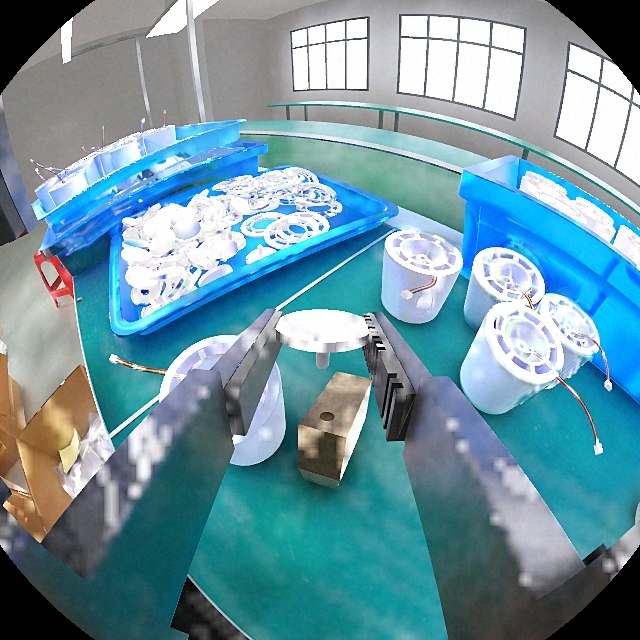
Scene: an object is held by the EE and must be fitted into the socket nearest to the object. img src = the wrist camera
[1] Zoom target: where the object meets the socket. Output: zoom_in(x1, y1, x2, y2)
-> zoom_in(270, 290, 410, 430)
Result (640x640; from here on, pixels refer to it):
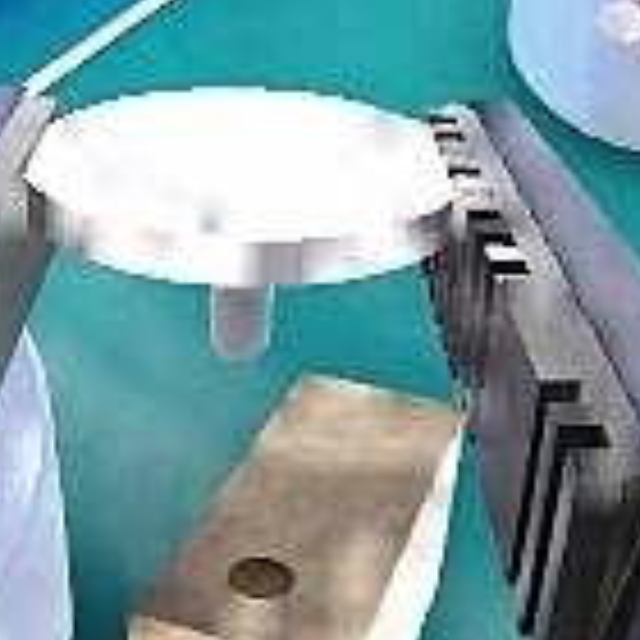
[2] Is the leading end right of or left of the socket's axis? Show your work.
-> Leading end at (239, 352), socket at (260, 577)
Gap along the axis ≈ 22.3 mm
Pushed straight in, it lands at (224, 577)
Its miss has a component of 36.7 px left
Scale that way ≈ 11.69 px/mm
Offset = 36.7 / 11.69 = 3.1 mm
Answer: Left
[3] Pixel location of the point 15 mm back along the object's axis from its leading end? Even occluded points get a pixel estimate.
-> (245, 168)
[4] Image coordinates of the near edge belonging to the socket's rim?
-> (259, 599)
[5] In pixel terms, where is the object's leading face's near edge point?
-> (237, 366)
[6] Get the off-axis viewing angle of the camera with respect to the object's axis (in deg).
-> 62 degrees
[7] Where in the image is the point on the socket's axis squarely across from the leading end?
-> (280, 352)
